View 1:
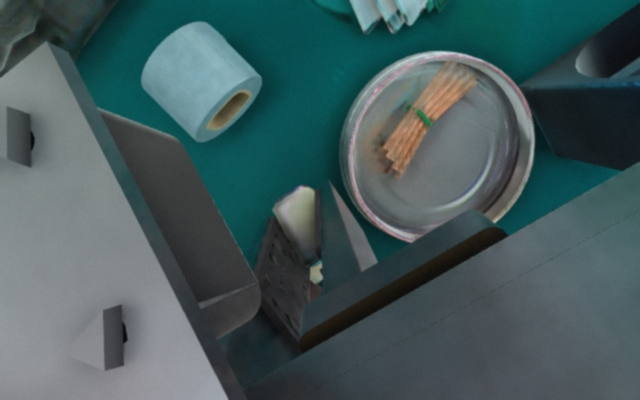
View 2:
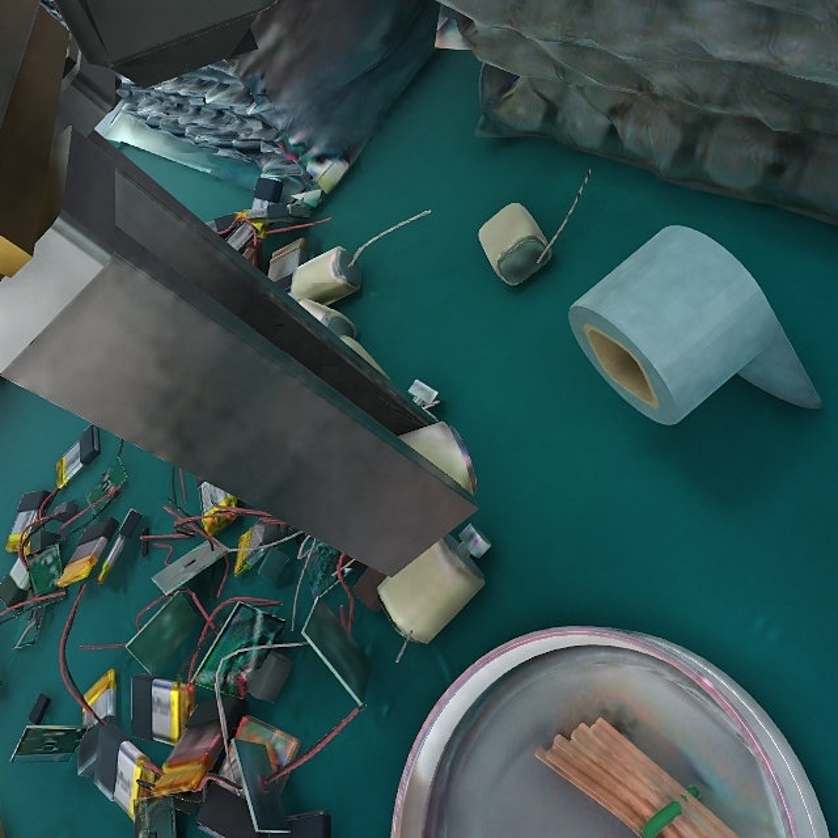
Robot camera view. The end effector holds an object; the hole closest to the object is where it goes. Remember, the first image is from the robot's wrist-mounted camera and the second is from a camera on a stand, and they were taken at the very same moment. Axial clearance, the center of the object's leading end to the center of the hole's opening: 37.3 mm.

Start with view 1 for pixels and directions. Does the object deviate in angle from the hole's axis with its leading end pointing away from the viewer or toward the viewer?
Away
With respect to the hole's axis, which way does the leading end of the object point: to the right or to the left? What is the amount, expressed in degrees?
14 deg right
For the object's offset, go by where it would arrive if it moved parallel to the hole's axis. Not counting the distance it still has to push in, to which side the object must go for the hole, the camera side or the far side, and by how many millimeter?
To the far side, 2 mm.
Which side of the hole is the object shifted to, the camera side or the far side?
The camera side, 2 mm.
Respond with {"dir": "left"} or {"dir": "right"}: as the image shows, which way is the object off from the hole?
{"dir": "left"}
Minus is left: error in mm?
-6 mm
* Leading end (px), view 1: (291, 195)
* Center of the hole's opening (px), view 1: (230, 110)
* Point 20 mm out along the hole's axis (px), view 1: (269, 149)
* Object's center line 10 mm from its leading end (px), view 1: (305, 219)
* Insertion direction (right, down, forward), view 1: [-0.71, -0.71, -0.03]
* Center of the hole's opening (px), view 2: (620, 366)
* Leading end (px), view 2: (465, 458)
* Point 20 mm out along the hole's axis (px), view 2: (548, 427)
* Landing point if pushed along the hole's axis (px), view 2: (599, 345)
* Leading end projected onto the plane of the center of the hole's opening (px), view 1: (216, 120)
